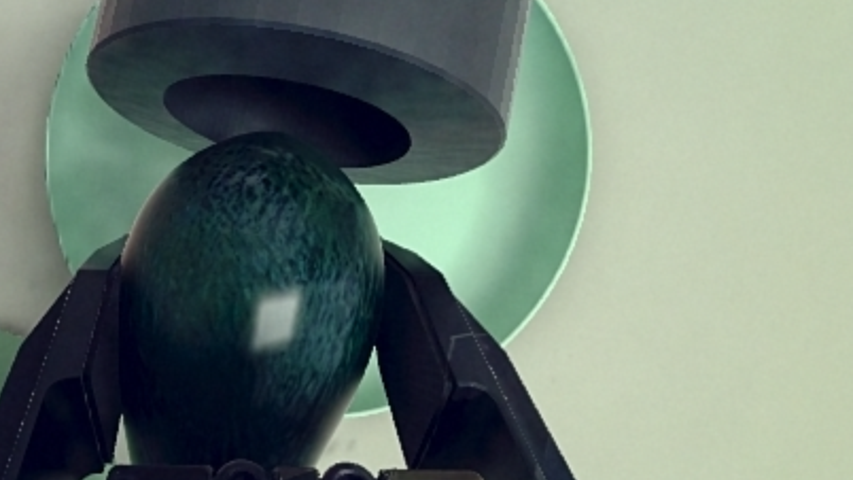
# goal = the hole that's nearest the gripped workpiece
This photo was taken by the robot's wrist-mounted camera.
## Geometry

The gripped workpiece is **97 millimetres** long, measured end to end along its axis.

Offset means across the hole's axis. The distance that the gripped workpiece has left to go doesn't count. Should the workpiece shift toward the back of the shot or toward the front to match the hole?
Toward the back
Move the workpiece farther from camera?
Yes
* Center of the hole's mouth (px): (283, 130)
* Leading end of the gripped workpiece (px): (280, 135)
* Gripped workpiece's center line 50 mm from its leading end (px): (235, 352)
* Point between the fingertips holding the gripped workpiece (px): (246, 254)
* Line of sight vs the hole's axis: 72°
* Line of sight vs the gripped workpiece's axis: 73°
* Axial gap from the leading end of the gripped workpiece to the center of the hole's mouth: 0.29 cm
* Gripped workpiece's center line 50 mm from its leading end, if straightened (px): (235, 352)
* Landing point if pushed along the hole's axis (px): (283, 122)
